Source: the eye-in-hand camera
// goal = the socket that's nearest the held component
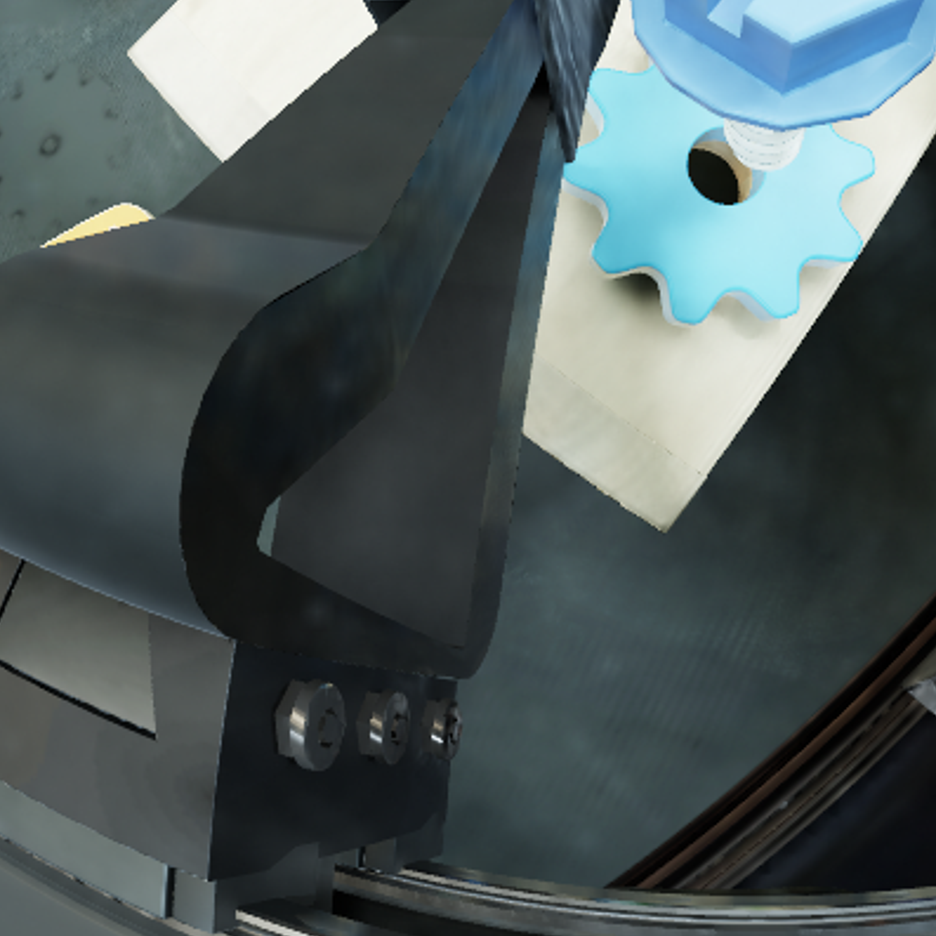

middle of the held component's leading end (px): (765, 138)
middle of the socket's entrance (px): (726, 165)
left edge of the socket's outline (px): (687, 163)
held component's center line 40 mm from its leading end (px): (788, 11)
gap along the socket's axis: 14 mm
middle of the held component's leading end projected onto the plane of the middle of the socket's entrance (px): (742, 160)
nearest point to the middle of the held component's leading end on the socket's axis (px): (748, 144)
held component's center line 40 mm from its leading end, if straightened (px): (863, 44)
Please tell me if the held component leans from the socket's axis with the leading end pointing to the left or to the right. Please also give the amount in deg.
right, 12 degrees
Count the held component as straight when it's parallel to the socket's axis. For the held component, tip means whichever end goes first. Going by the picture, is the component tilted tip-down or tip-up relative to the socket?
tip-down
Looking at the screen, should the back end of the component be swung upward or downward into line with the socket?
downward
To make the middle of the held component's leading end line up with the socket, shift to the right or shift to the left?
left
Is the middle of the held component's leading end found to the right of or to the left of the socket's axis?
right
